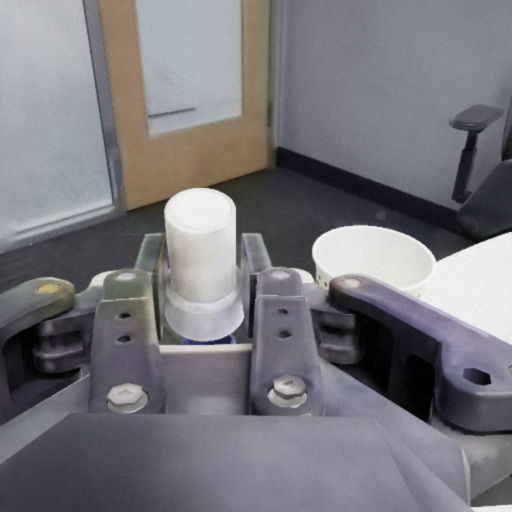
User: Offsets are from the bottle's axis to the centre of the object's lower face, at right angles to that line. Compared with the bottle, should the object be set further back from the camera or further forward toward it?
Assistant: Further back
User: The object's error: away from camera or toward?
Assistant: Toward the camera.
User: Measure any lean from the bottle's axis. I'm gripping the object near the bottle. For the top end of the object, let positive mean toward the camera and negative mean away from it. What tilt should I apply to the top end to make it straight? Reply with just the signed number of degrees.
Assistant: -14
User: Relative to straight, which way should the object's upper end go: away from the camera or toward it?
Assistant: Its upper end should go away from the camera.
